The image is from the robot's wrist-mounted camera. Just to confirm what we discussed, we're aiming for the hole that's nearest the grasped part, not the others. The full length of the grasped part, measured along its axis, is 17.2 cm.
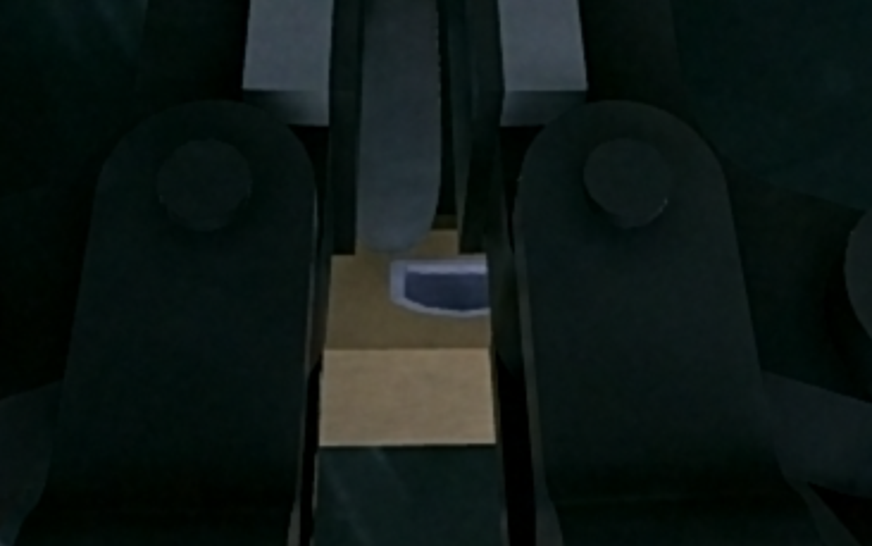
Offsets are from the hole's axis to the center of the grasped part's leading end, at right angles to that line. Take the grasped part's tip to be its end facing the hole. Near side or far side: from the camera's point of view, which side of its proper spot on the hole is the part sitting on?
Far side
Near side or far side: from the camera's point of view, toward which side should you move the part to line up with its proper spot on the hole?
Near side
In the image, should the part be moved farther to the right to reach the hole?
Yes
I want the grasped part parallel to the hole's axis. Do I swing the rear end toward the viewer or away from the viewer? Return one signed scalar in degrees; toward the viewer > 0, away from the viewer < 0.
0
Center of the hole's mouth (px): (460, 288)
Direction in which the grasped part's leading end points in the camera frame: [-0.10, 0.57, 0.82]
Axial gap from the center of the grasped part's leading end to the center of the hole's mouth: 4 mm
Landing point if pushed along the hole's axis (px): (390, 258)
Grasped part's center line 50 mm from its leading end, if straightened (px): (409, 48)
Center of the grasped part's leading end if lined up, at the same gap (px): (463, 277)
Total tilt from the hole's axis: 1°
